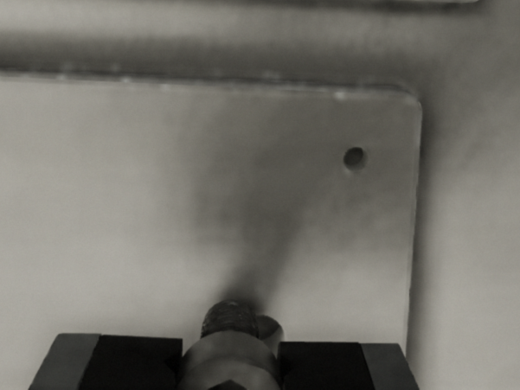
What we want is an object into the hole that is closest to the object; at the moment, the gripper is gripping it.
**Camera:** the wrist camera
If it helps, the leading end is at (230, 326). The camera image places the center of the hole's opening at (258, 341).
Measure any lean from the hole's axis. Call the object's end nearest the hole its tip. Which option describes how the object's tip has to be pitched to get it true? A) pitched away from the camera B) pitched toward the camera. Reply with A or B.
B

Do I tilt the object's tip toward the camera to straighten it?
Yes.

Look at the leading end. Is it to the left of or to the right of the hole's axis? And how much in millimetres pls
Left, 4.1 mm

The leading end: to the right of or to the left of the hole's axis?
Left

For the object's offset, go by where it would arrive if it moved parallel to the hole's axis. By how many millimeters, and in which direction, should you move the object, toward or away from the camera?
4.0 mm away from the camera

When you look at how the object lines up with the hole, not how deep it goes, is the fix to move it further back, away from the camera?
Yes
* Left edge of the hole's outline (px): (230, 342)
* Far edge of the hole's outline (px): (258, 368)
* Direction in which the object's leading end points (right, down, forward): [-0.04, 0.04, 1.00]
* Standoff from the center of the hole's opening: 3.0 mm
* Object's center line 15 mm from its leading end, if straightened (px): (228, 379)
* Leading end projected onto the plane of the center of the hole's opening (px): (230, 317)
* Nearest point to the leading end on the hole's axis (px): (258, 351)
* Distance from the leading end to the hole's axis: 5.7 mm
